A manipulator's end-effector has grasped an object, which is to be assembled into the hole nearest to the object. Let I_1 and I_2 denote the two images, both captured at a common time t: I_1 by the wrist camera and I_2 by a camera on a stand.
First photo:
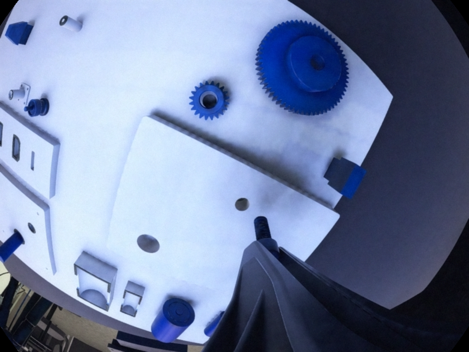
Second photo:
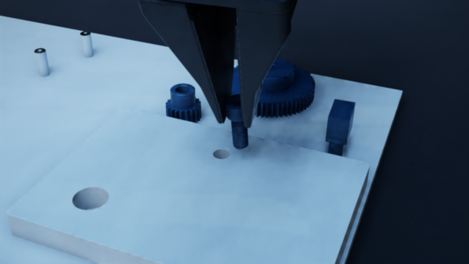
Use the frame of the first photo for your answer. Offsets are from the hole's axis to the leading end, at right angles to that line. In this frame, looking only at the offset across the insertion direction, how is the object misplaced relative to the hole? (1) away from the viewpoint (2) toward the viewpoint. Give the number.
1
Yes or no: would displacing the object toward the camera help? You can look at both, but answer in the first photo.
Yes
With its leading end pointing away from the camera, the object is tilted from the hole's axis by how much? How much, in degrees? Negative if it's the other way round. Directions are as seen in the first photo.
-6
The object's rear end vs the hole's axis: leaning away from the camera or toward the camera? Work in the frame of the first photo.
away
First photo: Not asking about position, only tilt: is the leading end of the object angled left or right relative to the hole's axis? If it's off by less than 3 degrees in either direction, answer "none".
right
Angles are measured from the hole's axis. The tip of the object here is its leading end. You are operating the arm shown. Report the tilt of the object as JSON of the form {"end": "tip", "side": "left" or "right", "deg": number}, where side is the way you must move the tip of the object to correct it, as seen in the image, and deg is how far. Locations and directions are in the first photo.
{"end": "tip", "side": "left", "deg": 7}
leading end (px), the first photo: [260, 220]
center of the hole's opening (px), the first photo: [242, 204]
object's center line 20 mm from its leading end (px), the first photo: [265, 245]
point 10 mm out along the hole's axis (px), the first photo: [244, 212]
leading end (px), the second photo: [240, 143]
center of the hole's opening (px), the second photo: [221, 153]
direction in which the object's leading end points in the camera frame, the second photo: [0.06, 0.75, 0.66]
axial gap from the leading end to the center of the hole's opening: 9.9 mm
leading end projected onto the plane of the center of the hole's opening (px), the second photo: [240, 159]
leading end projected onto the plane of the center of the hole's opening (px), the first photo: [257, 212]
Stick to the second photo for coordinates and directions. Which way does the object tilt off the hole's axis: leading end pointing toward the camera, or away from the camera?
away
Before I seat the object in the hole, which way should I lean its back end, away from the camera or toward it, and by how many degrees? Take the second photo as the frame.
Away from the camera, by 8 degrees.
